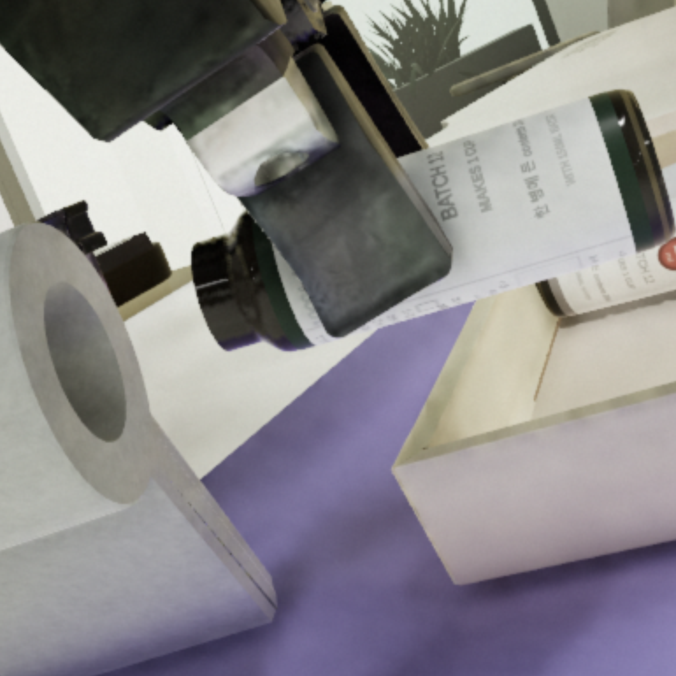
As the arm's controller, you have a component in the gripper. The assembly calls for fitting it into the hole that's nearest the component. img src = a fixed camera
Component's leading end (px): [213, 296]
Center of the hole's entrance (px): [86, 360]
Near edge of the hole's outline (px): [55, 372]
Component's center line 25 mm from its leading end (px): [362, 251]
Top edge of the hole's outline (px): [57, 281]
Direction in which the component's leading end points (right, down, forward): [-0.93, 0.28, 0.25]
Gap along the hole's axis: 24.0 mm
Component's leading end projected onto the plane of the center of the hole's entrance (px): [81, 345]
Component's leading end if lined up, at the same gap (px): [219, 312]
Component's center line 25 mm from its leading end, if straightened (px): [359, 242]

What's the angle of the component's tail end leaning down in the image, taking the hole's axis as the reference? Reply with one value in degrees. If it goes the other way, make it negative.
3

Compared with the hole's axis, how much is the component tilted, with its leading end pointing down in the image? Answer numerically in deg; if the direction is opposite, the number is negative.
-3
